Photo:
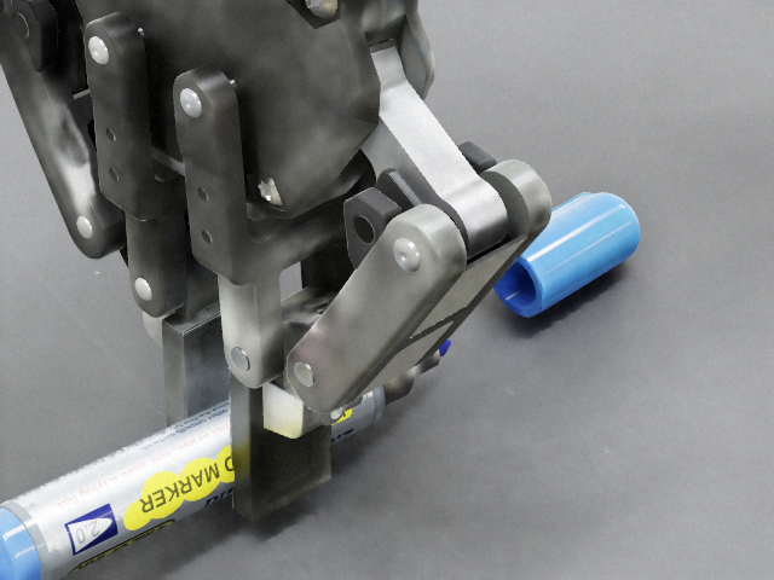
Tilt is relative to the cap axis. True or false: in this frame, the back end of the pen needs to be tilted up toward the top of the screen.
False
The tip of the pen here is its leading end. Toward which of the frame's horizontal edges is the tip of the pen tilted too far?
Toward the bottom edge
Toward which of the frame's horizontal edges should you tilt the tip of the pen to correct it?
Toward the top edge
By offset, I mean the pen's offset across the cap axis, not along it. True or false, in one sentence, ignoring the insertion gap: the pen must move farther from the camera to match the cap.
True, it must move farther from the camera.
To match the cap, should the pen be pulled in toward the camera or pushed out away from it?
Pushed out
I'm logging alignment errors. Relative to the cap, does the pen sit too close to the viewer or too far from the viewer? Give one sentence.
It sits too close to the viewer.
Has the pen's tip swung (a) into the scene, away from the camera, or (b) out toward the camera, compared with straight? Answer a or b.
a
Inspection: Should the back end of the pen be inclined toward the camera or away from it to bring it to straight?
The back end should be inclined 4° away from the camera.
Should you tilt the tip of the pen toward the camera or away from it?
toward
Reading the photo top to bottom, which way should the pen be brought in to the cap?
Toward the top
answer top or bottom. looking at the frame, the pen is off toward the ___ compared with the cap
bottom
